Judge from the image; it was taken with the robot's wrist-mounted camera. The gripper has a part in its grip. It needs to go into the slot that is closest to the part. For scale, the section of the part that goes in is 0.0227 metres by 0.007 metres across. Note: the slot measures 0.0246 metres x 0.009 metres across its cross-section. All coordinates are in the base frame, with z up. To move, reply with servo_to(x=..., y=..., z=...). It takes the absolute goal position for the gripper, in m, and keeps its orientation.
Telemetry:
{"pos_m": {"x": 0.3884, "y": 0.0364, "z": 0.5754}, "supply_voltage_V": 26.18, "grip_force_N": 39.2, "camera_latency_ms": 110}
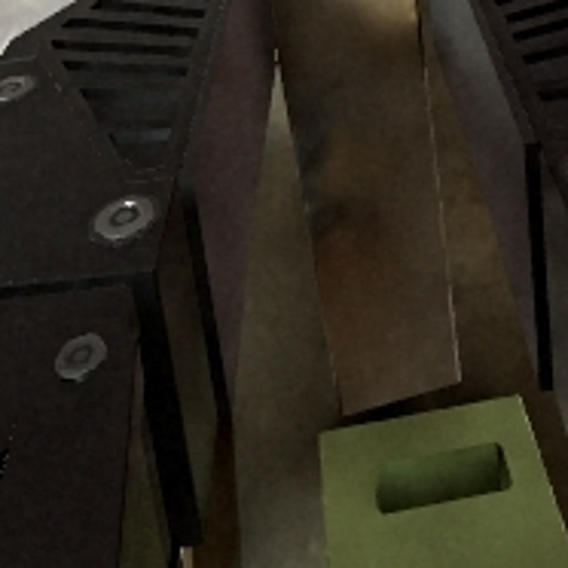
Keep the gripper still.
servo_to(x=0.3884, y=0.0364, z=0.5754)
